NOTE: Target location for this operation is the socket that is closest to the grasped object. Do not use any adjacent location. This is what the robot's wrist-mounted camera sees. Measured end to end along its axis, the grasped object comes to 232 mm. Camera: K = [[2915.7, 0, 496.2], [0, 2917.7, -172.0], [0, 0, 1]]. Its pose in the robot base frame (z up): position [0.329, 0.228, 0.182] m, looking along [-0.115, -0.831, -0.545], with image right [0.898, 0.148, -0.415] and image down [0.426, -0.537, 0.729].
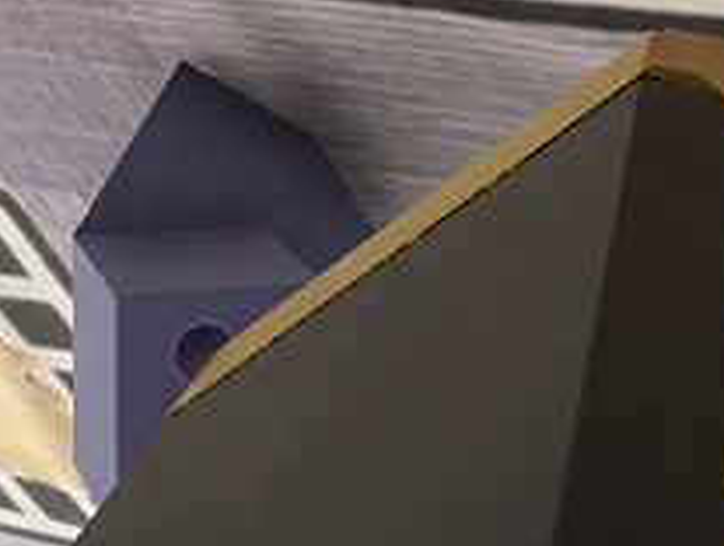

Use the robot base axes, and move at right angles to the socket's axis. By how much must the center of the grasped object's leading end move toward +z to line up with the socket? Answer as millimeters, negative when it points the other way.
2.1

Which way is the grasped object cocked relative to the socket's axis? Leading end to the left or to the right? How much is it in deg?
Unclear from this view: somewhere between 23.0° left and 26.0° right. I'd look again from closer, or from another side.

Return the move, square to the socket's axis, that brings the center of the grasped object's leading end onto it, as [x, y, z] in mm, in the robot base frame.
[2.5, -2.4, 2.1]

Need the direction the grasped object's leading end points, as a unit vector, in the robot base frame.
[-0.35, -0.89, -0.28]

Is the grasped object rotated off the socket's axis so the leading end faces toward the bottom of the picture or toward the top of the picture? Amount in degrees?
Unclear from this view: probably between 1.0° up and 48.0° down. I'd look again from closer, or from another side.

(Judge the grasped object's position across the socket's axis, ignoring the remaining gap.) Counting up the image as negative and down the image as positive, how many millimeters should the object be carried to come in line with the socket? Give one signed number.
+3.9 mm

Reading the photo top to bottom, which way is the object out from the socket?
Toward the top
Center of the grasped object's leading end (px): [223, 357]
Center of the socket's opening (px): [205, 354]
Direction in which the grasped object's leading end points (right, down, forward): [-0.33, 0.13, 0.94]
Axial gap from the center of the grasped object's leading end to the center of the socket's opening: 16.7 mm
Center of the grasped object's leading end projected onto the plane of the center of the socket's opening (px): [196, 323]
